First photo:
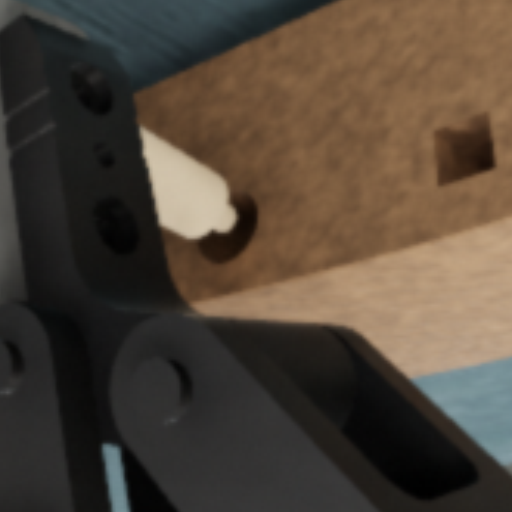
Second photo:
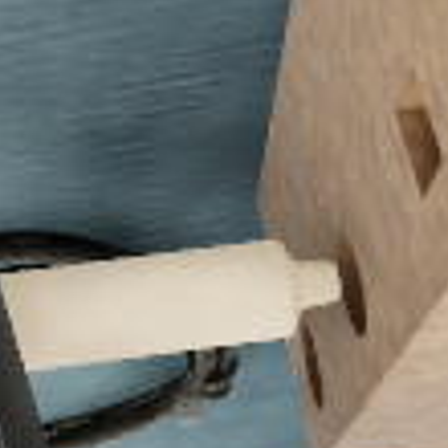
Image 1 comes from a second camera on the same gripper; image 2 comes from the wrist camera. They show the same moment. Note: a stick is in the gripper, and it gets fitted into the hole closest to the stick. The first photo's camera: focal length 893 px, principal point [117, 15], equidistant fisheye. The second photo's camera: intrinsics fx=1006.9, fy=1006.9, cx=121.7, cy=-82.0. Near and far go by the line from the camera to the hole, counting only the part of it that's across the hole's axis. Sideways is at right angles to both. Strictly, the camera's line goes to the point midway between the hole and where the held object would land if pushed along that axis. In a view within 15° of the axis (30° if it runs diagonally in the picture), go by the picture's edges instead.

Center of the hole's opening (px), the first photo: [227, 226]
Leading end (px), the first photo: [227, 220]
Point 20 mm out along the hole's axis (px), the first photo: [140, 180]
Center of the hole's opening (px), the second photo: [350, 281]
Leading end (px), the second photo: [337, 280]
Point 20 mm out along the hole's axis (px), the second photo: [187, 304]
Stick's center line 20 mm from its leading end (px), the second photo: [172, 301]
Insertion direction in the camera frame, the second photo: [0.99, -0.12, 0.04]
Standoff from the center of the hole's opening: 2 mm
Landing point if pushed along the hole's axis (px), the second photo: [352, 278]
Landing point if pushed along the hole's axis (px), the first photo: [234, 224]
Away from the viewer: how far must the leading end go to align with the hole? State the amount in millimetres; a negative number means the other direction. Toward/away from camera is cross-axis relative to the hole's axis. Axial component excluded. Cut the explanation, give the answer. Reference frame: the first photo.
1
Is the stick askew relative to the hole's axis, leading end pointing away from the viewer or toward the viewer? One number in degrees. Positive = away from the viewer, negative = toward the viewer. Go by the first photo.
0
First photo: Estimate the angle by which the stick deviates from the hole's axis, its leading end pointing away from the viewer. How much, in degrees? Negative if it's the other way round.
0
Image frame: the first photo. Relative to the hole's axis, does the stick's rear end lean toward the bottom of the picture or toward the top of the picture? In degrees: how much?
1° up
